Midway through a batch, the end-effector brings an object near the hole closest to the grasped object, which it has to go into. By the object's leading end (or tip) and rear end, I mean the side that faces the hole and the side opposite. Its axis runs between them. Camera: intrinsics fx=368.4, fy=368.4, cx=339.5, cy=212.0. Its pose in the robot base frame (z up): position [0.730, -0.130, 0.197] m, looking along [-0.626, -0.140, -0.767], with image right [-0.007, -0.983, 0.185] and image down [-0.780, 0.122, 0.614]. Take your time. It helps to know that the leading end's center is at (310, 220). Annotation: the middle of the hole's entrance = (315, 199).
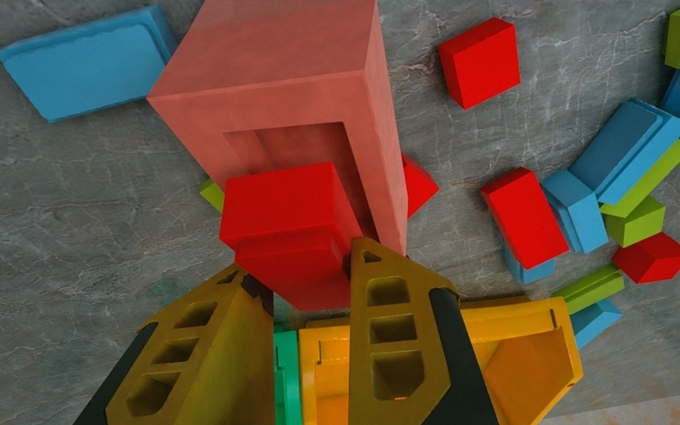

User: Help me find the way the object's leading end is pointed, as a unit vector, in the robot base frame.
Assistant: [0.38, -0.14, -0.92]
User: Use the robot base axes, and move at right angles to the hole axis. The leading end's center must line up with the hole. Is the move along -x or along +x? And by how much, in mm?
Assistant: +x, 3.5 mm
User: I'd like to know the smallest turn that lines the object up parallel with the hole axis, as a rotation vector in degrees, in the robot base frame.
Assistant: [-9, 3, -4]
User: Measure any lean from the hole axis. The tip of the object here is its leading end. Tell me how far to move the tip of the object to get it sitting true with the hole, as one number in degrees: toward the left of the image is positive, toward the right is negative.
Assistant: -10.4°
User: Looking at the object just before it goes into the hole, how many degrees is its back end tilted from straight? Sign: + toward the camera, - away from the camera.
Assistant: -2.3°
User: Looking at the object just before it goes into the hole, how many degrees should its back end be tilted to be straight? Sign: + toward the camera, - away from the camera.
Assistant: +2.3°
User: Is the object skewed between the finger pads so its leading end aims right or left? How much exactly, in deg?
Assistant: Right, 0.2°
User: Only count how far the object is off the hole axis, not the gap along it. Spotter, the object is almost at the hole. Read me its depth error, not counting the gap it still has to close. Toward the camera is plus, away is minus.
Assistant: -3.7 mm
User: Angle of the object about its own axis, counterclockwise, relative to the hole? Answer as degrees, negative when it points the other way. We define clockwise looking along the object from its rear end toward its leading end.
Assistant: -1.1
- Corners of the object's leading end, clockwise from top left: (226, 178), (332, 160), (369, 249), (297, 258)
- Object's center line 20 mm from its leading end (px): (310, 274)
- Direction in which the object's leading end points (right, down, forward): [-0.04, -0.87, 0.49]
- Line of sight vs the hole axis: 55.9°
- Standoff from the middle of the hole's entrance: 6.9 mm
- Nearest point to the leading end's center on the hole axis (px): (312, 215)
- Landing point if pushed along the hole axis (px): (314, 204)
